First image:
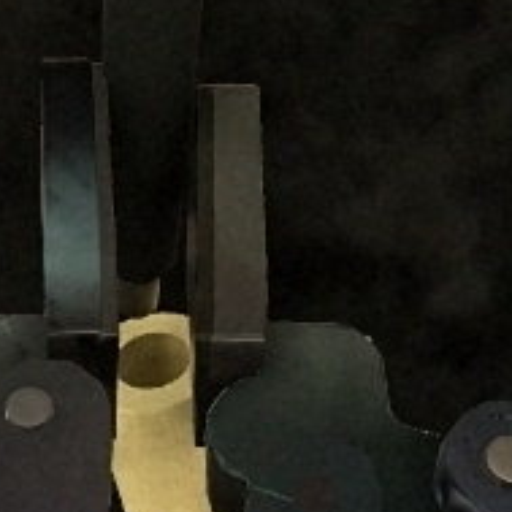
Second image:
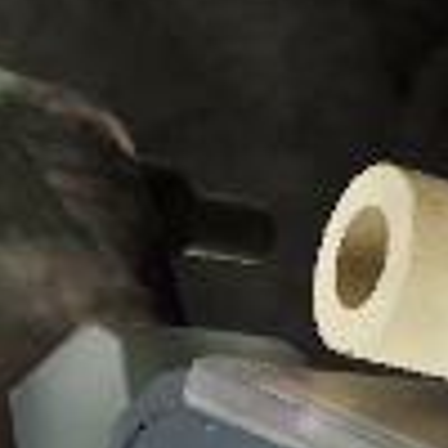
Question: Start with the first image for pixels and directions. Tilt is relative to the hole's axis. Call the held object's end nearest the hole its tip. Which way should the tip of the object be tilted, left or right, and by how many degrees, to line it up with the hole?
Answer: Right, 8 degrees
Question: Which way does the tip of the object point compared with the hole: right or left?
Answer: Left
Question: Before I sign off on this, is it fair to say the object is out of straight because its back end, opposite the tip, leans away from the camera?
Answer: No
